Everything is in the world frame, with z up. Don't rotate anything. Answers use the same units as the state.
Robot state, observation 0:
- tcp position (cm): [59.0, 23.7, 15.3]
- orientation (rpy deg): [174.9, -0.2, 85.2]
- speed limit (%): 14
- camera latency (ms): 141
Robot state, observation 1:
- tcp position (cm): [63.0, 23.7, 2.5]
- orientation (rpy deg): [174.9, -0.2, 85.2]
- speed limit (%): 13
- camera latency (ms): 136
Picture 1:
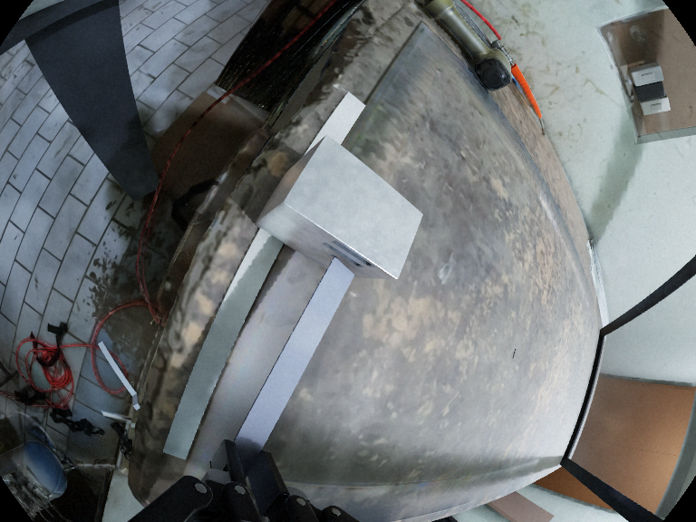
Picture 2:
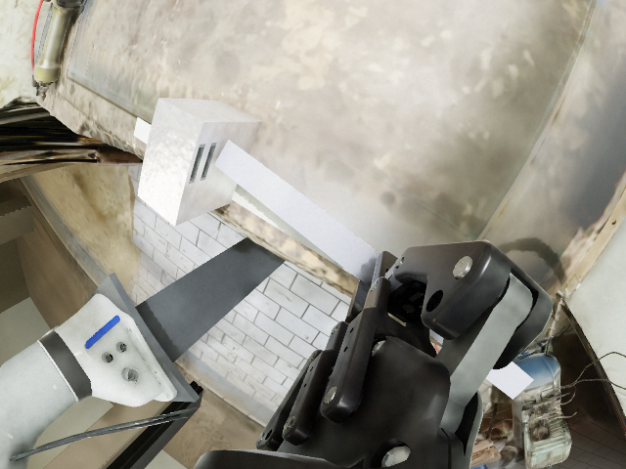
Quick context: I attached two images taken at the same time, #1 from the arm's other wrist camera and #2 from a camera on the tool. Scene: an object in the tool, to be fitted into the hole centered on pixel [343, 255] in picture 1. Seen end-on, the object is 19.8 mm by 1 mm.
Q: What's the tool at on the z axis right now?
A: 2.5
